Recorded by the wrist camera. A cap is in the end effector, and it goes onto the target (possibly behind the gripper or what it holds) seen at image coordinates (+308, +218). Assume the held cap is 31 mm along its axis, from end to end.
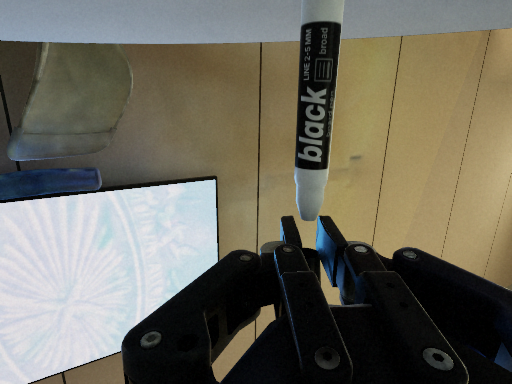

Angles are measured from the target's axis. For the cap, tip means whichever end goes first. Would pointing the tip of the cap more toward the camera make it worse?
No
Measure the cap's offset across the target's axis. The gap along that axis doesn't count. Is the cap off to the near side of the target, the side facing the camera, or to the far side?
near
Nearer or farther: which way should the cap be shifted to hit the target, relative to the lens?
Farther
